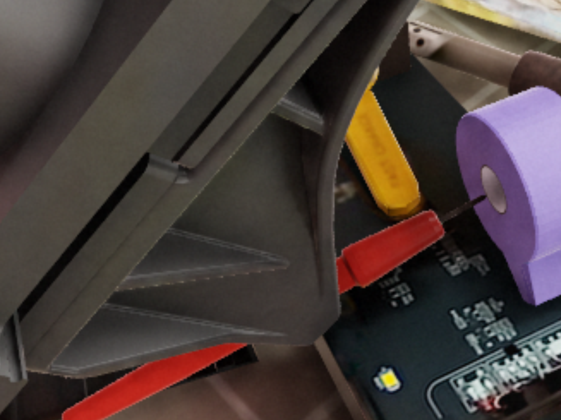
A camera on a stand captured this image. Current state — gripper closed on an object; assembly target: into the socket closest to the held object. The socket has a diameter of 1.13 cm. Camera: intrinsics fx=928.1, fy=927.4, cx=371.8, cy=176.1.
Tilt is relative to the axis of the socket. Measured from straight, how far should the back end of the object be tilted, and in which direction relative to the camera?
14.5°, toward the camera
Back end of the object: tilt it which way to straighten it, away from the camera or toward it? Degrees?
Toward the camera, 14.5°
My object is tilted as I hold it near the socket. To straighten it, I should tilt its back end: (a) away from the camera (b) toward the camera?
b
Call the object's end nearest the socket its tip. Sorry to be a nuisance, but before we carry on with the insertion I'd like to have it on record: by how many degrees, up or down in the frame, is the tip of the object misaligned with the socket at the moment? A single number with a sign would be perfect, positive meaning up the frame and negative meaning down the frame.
+6.2°
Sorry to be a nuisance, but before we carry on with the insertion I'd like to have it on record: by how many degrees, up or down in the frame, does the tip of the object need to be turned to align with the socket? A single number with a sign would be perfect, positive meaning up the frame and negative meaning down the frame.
-6.2°
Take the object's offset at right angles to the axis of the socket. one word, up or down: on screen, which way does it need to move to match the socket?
up
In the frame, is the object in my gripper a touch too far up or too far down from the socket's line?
down
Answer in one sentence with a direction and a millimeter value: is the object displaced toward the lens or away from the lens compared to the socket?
It is displaced 1.8 mm away from the lens.
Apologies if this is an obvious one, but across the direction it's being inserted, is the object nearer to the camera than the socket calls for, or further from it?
further
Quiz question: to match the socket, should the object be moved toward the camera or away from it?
Toward it
